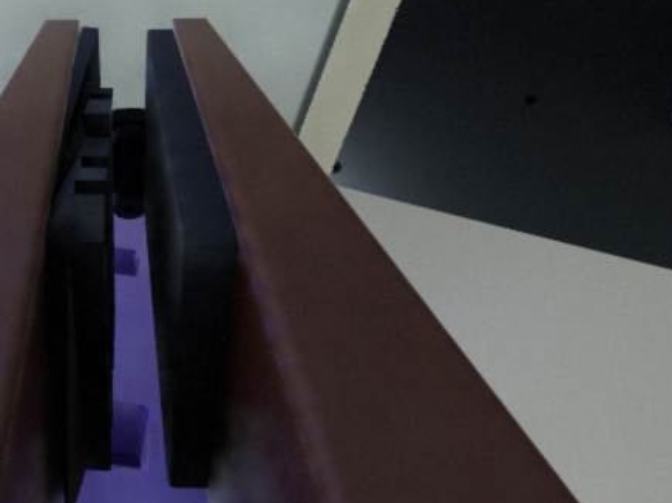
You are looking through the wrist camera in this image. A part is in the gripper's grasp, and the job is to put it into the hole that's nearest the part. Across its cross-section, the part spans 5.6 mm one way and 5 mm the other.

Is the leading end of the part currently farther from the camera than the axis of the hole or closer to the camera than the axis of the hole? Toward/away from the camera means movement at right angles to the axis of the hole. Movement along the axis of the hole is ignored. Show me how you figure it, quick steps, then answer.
Leading end at (128, 206), hole at (114, 430)
Gap along the axis ≈ 34.8 mm
Pushed straight in, it lands at (100, 398)
Its miss has a component of 28.6 px farther from the camera
Scale that way ≈ 5.52 px/mm
Offset = 28.6 / 5.52 = 5.2 mm
Final answer: Farther

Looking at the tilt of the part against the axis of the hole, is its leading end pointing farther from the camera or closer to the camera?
Farther

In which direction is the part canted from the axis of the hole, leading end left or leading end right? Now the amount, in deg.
4 degrees right

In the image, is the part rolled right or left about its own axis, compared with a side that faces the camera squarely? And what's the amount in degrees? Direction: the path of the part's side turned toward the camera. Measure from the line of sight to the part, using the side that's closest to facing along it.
4 degrees right

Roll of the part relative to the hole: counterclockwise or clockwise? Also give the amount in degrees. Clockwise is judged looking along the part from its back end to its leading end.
4 degrees counterclockwise

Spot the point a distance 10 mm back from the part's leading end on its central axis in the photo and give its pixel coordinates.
(129, 158)
